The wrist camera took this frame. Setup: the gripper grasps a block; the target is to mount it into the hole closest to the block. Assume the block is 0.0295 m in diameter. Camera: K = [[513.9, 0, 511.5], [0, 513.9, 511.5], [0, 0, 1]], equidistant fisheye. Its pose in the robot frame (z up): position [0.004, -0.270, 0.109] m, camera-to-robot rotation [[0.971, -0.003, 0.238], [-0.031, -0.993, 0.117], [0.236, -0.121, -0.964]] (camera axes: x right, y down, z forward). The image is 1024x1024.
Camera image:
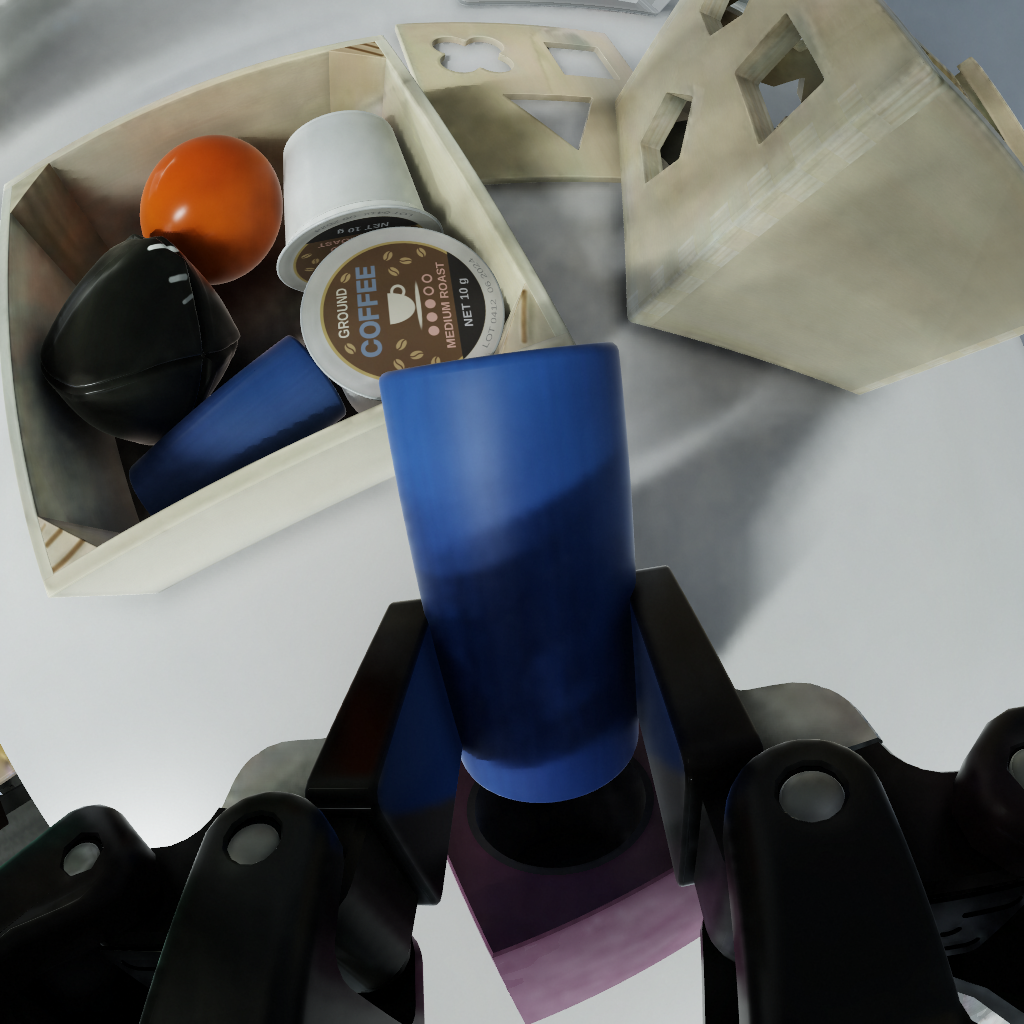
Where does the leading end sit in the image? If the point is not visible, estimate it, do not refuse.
(548, 738)
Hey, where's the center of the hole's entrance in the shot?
(559, 798)
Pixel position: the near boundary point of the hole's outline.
(568, 866)
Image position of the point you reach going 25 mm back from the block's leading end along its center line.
(531, 609)
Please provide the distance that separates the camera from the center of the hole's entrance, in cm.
9.6 cm
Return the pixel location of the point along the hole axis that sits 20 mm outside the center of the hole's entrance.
(549, 717)
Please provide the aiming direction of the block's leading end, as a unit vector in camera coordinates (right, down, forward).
[0.13, 0.94, 0.30]
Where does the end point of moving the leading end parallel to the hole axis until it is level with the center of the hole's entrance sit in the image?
(555, 790)
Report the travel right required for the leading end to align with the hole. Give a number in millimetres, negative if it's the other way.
0.5
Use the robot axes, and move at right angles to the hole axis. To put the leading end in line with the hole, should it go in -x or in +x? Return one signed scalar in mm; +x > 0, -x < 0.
0.0
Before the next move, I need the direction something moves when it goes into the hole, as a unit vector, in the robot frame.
[0.20, -0.91, -0.38]
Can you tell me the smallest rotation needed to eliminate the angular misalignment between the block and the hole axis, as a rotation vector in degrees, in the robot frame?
[0, 0, 0]
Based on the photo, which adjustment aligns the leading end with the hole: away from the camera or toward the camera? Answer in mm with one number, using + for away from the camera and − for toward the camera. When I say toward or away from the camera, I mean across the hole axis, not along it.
-2.2
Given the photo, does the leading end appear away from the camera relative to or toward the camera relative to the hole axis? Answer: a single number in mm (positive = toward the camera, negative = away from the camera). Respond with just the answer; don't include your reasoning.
-2.2
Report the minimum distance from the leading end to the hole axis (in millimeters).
2.2
